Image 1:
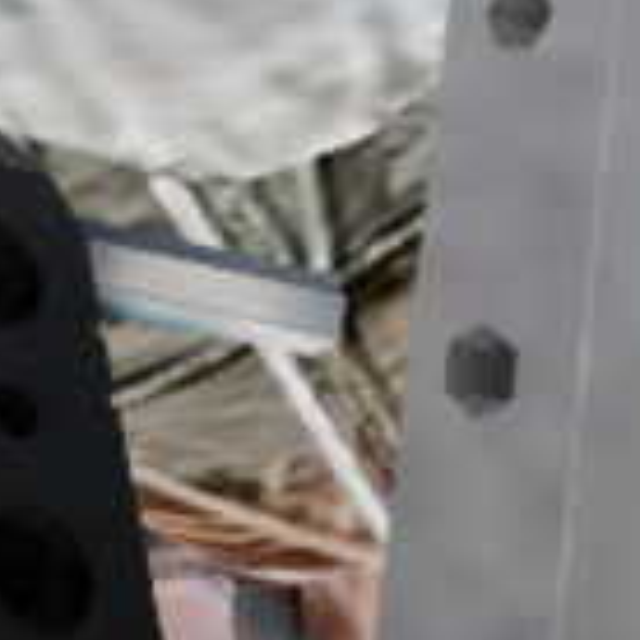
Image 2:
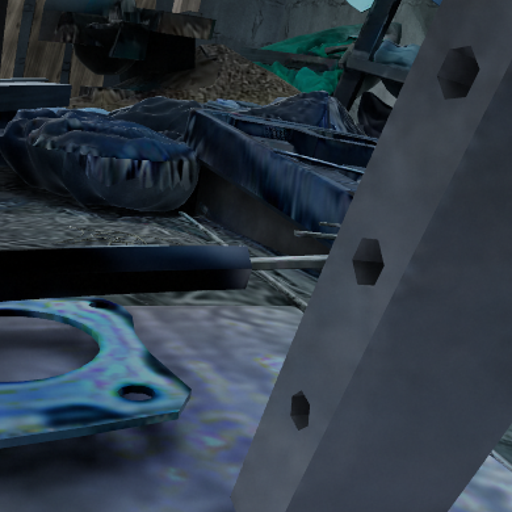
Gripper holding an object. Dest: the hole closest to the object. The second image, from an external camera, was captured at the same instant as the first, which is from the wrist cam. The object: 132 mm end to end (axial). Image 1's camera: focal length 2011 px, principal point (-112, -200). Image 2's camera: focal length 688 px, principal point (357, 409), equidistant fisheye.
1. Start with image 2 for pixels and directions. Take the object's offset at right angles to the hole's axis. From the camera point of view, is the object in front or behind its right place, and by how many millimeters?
Behind, 0.9 mm

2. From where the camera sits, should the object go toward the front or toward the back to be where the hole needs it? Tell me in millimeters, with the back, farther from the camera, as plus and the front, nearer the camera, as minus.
-0.9 mm

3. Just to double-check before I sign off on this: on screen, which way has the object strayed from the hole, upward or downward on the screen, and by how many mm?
Downward, 1.6 mm

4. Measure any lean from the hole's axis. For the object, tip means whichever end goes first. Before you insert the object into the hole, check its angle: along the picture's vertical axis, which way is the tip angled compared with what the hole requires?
Up

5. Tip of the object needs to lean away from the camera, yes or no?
No
